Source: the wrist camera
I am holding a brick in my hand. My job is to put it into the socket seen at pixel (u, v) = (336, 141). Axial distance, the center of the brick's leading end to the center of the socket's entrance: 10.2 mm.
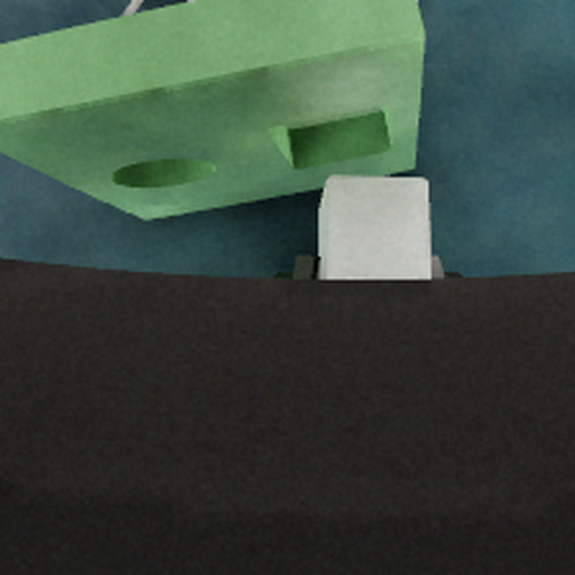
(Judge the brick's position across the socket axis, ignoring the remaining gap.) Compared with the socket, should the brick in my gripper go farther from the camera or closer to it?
It should go closer to the camera.

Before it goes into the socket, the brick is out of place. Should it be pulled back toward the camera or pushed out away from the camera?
Pulled back

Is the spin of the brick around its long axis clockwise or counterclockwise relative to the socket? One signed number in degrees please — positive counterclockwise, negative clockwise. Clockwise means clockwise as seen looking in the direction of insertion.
-9

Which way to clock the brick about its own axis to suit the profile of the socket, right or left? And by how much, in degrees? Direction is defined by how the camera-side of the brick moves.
left, 9°

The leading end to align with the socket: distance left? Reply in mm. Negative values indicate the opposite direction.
6

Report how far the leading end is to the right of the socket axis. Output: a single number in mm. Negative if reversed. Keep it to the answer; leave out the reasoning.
6

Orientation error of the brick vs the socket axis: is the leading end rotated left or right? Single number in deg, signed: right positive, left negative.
11

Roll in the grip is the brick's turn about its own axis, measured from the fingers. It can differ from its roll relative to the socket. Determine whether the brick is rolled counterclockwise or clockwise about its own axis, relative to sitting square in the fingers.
clockwise

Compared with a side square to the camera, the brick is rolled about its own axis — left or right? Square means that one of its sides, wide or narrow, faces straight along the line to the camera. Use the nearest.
right
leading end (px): (369, 192)
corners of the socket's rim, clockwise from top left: (266, 128), (389, 104), (392, 150), (295, 170)
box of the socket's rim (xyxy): [266, 104, 392, 170]
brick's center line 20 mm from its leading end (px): (369, 260)
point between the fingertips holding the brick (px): (368, 296)
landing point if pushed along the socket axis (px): (361, 158)
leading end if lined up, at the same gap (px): (343, 179)
